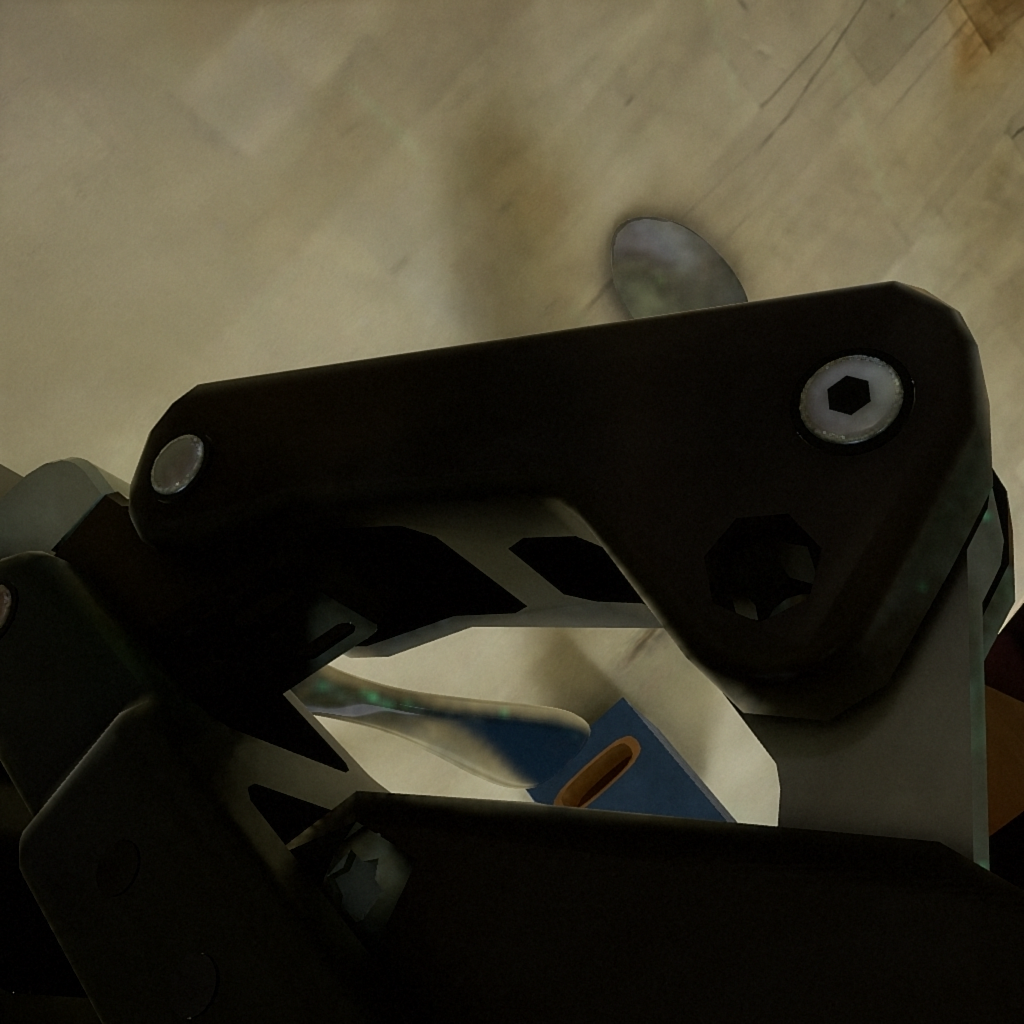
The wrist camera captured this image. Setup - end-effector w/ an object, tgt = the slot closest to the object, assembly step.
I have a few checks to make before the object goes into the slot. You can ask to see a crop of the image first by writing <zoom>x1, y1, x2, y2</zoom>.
<zoom>340, 550, 700, 910</zoom>
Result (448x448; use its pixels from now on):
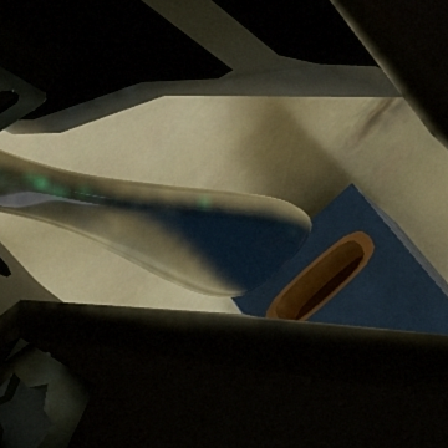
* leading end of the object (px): [281, 256]
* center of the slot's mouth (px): [319, 281]
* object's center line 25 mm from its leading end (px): [230, 244]
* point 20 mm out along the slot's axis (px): [289, 261]
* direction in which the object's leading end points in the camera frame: [0.42, 0.29, 0.86]
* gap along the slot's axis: 43 mm
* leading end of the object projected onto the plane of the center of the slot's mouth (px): [348, 301]

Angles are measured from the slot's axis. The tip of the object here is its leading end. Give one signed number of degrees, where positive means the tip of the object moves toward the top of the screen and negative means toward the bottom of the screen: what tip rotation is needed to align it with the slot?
-8

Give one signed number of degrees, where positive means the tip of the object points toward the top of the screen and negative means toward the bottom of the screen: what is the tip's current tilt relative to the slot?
8

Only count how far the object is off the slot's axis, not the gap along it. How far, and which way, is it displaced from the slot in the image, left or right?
7 mm right

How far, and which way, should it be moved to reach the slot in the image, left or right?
7 mm left

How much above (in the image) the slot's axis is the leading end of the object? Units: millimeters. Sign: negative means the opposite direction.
-5

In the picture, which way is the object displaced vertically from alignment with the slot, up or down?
Down

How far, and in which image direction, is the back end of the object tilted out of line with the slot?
2° to the left

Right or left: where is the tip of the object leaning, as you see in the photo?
right
